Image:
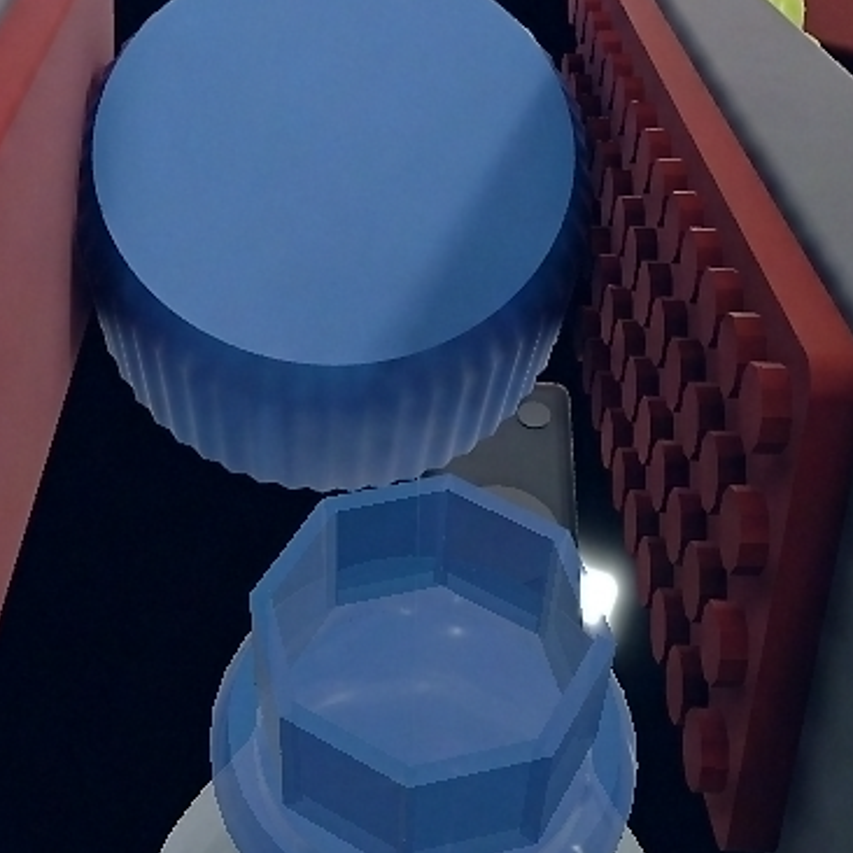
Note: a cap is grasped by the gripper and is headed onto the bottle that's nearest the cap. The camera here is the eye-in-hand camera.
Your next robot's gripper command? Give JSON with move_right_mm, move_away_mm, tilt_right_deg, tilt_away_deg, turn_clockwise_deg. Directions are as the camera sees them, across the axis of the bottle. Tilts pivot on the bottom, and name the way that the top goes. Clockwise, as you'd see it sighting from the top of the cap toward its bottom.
{"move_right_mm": 7.4, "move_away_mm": -12.1, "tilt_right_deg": -2, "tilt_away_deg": 19, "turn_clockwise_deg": 0}
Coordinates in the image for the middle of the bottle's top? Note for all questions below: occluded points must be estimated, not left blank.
(430,618)
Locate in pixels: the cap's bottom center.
(329,267)
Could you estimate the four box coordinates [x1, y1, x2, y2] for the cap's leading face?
[95, 68, 565, 492]
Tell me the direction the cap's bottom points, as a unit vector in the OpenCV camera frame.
[0.01, 0.44, 0.90]
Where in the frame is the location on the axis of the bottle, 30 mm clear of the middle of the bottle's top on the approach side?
(451,320)
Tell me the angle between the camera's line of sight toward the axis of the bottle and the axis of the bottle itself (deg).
33 degrees
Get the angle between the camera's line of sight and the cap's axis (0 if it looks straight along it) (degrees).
26 degrees
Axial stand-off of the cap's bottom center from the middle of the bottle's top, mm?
21.7 mm
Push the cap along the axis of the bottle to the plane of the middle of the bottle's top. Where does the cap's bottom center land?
(330,474)
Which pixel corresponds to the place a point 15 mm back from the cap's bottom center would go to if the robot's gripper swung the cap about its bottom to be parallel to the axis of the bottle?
(329,86)
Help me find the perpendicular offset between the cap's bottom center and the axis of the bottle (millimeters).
14.1 mm
